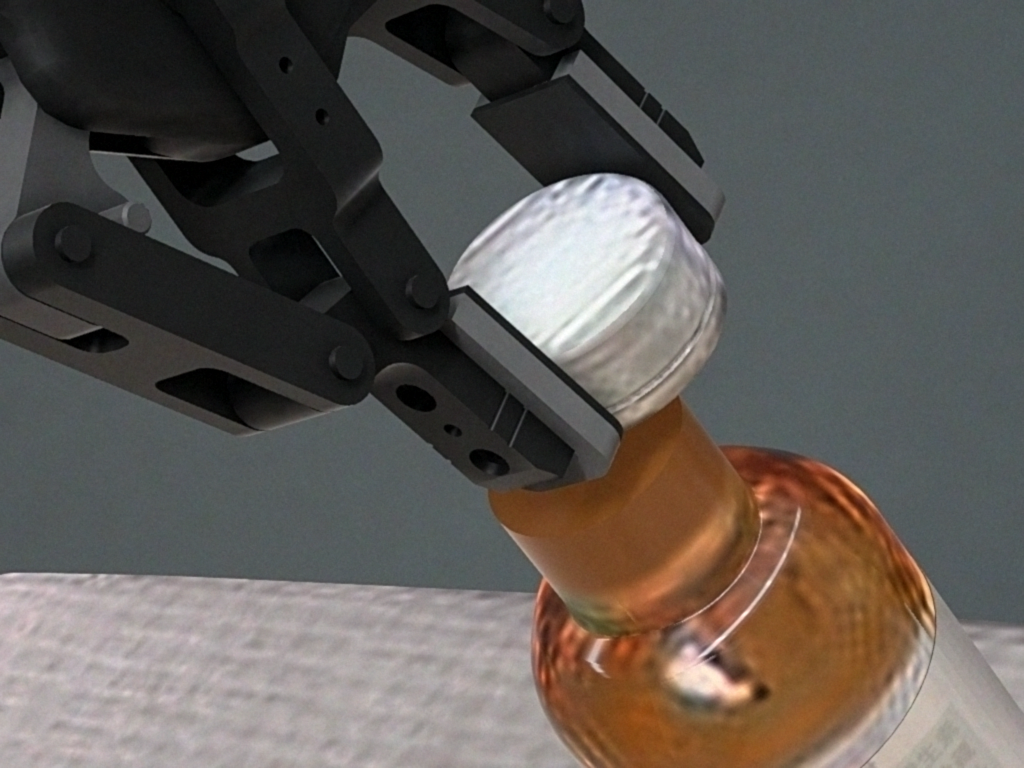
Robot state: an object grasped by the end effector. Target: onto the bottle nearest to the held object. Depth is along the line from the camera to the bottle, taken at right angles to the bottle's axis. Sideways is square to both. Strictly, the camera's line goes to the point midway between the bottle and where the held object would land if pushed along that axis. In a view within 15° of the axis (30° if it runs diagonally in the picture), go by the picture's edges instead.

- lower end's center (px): (608, 344)
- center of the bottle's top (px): (584, 451)
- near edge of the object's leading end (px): (659, 412)
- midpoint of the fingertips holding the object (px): (606, 325)
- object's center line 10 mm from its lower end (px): (579, 302)
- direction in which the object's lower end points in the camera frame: [0.46, 0.63, 0.62]
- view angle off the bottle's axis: 52°
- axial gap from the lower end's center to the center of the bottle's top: 9 mm
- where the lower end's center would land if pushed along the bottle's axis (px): (634, 380)
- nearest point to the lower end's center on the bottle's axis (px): (557, 415)
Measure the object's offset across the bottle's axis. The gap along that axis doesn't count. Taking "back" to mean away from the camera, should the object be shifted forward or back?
forward
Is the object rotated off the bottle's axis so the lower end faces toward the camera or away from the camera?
away
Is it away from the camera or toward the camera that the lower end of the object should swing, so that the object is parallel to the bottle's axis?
toward
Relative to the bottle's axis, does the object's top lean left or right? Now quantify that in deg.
0°
